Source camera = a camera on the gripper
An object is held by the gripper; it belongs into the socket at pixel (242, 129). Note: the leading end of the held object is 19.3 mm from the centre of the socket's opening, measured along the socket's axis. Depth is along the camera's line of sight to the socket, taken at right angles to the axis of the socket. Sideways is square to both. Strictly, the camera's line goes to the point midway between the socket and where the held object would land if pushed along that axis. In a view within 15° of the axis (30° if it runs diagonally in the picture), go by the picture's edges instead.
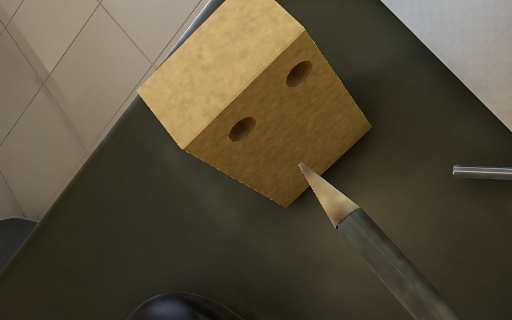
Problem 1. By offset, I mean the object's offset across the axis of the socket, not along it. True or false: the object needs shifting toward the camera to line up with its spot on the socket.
False

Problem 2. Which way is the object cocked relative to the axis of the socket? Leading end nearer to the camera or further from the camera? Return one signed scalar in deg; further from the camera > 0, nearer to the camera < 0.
-6

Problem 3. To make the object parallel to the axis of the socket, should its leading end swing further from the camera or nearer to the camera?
further

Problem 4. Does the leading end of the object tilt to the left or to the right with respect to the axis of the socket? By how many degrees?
0°

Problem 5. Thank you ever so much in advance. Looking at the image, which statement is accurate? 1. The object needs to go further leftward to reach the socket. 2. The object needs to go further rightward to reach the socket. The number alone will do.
1

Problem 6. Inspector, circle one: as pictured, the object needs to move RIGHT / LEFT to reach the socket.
Left

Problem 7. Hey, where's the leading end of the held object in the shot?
(300, 163)

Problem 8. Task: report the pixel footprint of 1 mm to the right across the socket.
4.1

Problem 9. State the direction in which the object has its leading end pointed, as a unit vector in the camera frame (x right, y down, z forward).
[-0.61, -0.70, 0.37]

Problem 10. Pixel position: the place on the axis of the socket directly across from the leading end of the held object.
(290, 184)

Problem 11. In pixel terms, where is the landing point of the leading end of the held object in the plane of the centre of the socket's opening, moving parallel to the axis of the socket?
(249, 107)

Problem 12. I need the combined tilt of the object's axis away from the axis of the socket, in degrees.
6°
